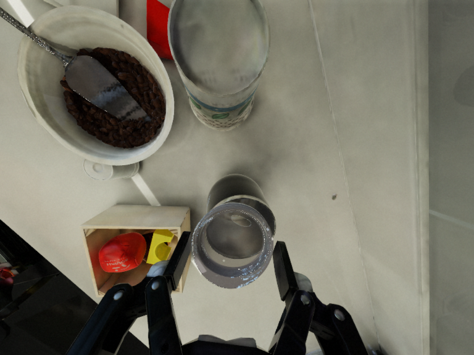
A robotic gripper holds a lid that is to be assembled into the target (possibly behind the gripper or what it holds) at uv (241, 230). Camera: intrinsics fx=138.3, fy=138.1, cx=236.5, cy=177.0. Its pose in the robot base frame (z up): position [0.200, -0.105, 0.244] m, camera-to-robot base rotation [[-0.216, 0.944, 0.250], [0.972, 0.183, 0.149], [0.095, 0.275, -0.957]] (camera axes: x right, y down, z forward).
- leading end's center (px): (233,236)
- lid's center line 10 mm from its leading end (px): (232,242)
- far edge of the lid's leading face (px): (237,268)
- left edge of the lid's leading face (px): (197,241)
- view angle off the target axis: 38°
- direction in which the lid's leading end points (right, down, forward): [0.00, -0.13, 0.99]
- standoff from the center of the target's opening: 8.5 mm
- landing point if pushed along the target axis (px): (232,231)
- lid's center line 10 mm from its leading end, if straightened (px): (233,243)

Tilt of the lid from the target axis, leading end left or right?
right

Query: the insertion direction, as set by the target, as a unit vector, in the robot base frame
[0.00, 0.00, -1.00]

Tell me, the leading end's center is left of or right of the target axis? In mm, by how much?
9.6 mm left

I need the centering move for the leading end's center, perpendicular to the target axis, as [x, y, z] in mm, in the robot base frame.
[-2.1, 9.5, 0.0]

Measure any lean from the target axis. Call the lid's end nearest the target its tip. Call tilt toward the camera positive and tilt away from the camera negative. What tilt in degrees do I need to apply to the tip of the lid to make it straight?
+9°

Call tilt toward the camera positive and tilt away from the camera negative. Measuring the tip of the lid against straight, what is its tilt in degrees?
-9°

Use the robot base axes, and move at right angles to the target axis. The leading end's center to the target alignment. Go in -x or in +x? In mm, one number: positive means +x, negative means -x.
-2.1
